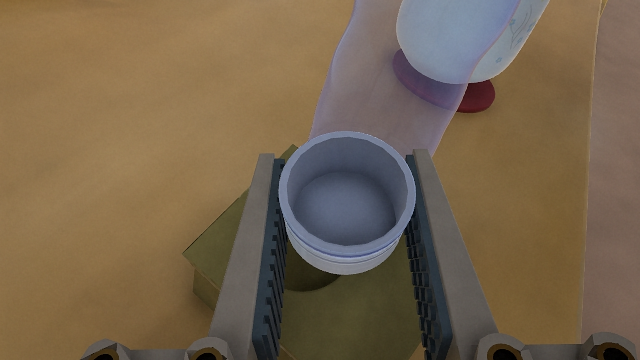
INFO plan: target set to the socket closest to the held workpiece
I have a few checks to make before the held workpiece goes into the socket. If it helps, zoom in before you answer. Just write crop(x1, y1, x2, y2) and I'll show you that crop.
crop(200, 80, 480, 360)
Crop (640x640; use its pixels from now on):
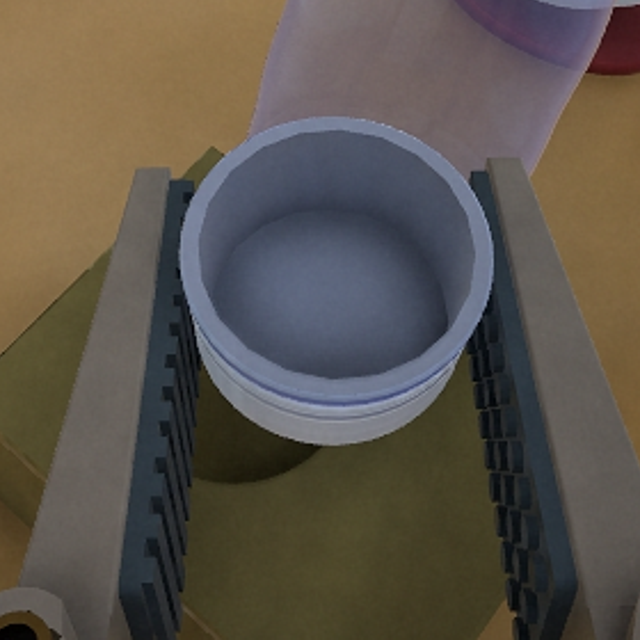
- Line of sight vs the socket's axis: 19°
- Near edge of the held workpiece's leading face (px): (327, 448)

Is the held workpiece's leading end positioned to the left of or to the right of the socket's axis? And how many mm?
Right, 12.7 mm
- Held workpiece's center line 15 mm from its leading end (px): (333, 269)

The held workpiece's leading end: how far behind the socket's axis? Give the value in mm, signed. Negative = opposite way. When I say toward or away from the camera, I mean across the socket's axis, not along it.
-4.2
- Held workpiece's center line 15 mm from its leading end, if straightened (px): (335, 270)
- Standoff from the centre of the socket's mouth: 29.7 mm
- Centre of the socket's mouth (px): (234, 362)

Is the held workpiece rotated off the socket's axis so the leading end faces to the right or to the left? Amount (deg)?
Right, 1°
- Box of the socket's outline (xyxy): [114, 254, 355, 483]
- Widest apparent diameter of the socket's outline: 241 px
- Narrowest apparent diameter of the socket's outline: 228 px
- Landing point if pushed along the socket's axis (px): (317, 391)
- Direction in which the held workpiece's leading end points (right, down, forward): [0.00, 0.46, 0.89]
